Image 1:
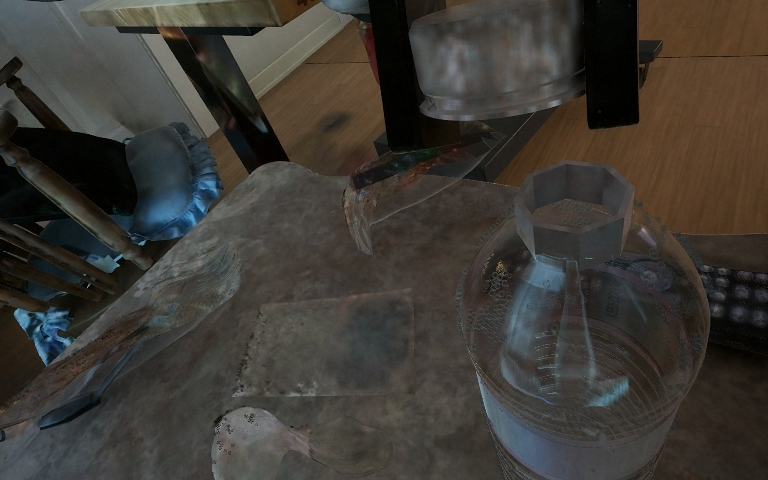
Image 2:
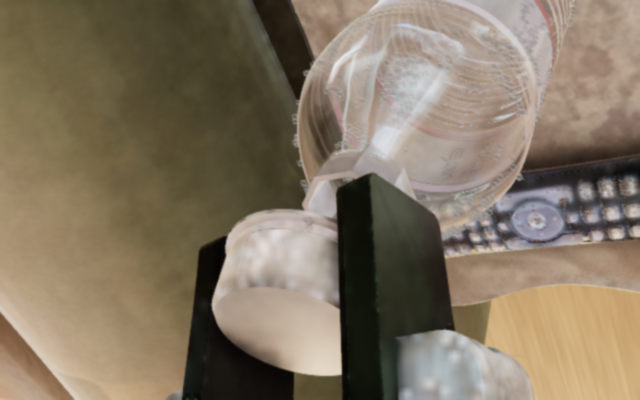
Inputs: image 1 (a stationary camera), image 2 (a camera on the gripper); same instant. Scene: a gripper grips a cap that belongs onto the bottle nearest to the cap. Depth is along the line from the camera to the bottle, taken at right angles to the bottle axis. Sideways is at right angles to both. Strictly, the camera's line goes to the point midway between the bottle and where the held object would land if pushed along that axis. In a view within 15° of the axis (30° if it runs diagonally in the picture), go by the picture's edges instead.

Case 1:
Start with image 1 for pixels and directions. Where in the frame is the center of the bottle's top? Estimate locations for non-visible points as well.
[571, 194]
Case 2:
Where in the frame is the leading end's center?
[504, 92]
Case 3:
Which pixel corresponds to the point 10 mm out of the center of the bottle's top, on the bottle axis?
[571, 157]
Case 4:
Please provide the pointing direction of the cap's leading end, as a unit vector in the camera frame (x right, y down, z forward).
[0.22, 0.84, 0.49]
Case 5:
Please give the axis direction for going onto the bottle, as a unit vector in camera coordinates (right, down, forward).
[0.28, 0.69, 0.67]
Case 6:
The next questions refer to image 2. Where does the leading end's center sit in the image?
[308, 265]
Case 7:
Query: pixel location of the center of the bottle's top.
[351, 216]
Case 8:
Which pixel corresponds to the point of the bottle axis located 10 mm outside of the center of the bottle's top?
[334, 242]
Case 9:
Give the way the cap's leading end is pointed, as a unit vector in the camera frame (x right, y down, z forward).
[0.24, -0.72, 0.65]
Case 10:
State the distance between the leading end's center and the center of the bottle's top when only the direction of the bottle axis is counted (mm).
31
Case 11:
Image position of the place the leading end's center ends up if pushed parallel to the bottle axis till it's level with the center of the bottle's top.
[367, 173]
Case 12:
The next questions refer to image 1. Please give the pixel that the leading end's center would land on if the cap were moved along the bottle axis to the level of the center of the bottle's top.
[518, 218]
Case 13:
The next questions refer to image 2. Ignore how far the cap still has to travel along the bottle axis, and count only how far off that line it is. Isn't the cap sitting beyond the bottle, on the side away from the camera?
No
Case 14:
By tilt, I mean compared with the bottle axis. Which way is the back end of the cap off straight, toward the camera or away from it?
Away from the camera, by 6°.
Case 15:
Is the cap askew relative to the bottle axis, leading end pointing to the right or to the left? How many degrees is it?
13° left
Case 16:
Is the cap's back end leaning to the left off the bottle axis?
No
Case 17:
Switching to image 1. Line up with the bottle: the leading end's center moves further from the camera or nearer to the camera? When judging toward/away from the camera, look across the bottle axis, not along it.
Further
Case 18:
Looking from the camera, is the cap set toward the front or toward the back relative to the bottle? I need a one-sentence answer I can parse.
It is set toward the front.
